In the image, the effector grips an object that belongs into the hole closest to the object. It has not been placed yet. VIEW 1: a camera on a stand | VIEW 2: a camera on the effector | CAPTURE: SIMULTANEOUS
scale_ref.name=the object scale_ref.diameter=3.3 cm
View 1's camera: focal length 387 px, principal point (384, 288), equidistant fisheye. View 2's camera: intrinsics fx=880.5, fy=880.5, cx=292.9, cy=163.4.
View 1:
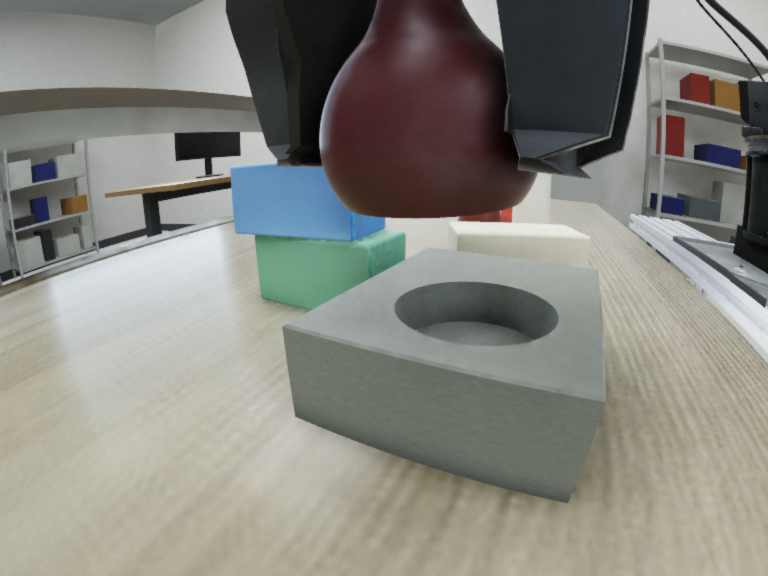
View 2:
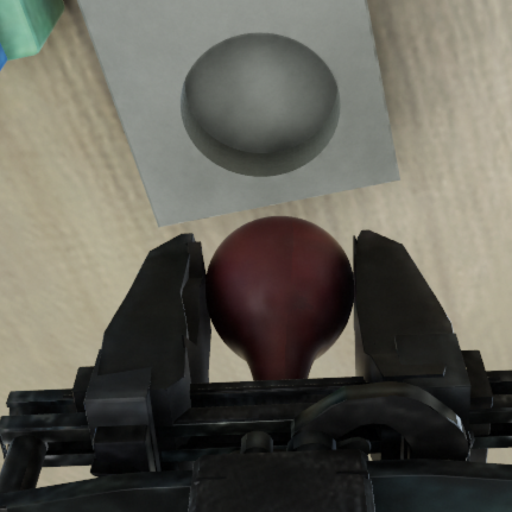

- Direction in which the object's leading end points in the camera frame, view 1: [0.09, 0.91, 0.41]
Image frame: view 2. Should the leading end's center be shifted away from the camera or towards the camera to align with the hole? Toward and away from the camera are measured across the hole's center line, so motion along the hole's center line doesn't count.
Towards
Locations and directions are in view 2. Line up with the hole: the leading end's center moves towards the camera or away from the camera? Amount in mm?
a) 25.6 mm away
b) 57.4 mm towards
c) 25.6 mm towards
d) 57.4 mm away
c
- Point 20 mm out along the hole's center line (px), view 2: (259, 147)
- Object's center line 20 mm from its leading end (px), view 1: (425, 67)
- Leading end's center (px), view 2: (279, 261)
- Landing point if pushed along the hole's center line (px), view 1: (429, 355)
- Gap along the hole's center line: 27.6 mm
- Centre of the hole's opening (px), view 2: (260, 107)
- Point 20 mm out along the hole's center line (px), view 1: (482, 222)
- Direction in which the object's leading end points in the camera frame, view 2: [-0.02, -0.59, 0.81]
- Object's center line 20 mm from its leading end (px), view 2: (280, 326)
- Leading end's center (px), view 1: (434, 196)
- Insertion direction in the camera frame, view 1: [0.01, 0.94, 0.33]
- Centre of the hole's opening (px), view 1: (477, 307)
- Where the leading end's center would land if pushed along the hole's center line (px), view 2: (279, 197)
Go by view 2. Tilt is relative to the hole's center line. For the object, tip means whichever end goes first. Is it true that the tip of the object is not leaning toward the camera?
No
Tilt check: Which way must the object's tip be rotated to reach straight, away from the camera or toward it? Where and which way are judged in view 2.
The tip must be rotated 7° away from the camera.
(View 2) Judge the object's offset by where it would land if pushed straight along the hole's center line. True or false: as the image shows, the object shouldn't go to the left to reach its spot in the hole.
False
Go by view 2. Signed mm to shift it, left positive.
5.0 mm
